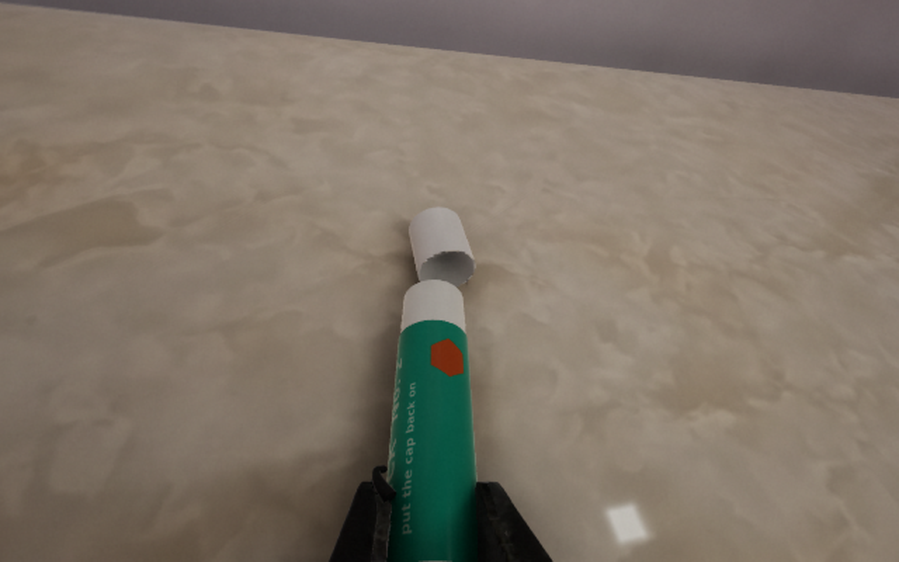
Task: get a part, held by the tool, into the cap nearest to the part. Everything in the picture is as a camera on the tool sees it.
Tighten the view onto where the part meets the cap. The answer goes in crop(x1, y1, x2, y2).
crop(290, 160, 670, 540)
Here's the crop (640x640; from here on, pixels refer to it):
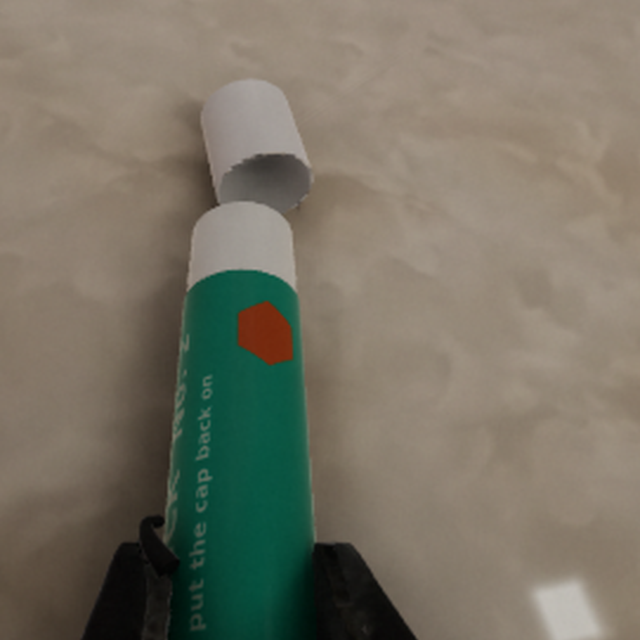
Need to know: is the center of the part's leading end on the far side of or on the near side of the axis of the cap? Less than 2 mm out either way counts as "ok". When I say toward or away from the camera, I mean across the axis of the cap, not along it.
Near side
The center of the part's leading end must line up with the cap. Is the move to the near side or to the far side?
Far side
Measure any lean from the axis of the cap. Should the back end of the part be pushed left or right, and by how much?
Right, 9.7°
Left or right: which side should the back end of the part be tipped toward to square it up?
Right
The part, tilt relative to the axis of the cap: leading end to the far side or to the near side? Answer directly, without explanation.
Far side
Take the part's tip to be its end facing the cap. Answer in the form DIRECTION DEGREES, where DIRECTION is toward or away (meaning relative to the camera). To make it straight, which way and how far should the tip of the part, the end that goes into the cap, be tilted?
toward 7.6
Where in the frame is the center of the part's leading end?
x=242, y=236
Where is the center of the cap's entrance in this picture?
x=265, y=187
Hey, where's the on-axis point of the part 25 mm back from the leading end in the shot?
x=241, y=354
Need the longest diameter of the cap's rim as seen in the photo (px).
94 px
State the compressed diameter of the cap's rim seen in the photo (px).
61 px
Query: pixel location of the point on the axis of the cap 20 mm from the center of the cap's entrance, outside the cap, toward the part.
x=288, y=270
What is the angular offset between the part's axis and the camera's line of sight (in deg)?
46.4°
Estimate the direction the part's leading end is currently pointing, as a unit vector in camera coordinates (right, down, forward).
[-0.02, -0.69, 0.72]
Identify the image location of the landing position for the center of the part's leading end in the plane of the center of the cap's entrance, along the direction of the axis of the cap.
x=230, y=184
